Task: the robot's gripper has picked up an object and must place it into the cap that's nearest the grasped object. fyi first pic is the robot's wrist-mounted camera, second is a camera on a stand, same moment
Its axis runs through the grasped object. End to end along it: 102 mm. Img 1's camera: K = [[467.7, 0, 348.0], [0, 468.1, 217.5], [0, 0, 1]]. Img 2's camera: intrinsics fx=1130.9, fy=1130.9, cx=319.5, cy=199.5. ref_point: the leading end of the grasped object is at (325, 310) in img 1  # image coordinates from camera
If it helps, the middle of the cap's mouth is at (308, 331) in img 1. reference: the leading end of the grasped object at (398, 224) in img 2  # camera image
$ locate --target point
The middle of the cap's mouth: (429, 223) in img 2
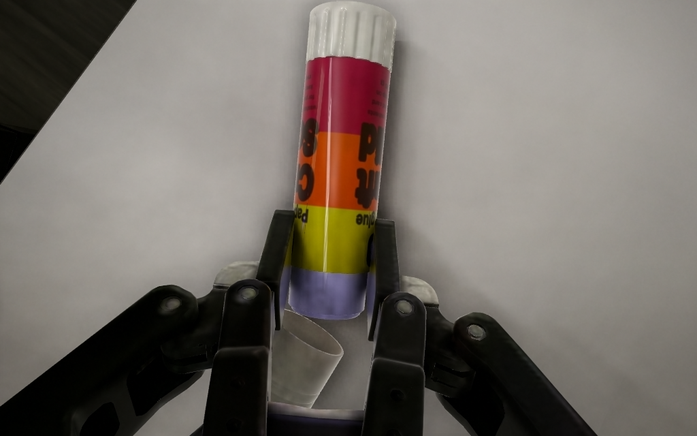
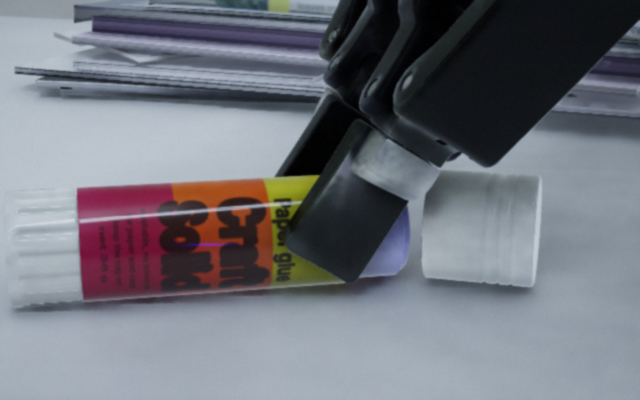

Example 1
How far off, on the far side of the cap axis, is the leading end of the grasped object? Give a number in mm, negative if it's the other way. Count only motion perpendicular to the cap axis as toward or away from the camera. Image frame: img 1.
1.7
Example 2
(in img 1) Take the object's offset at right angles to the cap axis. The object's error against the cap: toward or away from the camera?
Away
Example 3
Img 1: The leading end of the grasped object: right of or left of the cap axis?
Right
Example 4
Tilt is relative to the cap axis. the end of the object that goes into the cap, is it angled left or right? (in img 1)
right
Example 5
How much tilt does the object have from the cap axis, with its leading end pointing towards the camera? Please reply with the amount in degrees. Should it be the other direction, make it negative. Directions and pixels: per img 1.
-3
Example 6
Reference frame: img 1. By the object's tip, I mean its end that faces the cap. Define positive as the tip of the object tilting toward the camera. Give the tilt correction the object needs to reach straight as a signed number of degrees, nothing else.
3
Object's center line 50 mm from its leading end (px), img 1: (339, 169)
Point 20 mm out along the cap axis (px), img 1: (338, 282)
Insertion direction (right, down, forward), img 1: [-0.52, 0.85, 0.02]
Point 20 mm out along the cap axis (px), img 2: (356, 217)
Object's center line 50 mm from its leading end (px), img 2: (213, 236)
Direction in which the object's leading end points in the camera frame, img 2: [0.98, -0.06, 0.20]
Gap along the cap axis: 8.9 mm
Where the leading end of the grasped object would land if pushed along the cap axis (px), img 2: (430, 227)
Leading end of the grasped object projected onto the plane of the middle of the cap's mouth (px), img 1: (312, 332)
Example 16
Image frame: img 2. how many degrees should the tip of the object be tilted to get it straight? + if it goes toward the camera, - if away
+25°
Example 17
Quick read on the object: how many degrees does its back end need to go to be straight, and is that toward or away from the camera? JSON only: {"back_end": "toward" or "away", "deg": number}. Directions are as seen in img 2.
{"back_end": "away", "deg": 25}
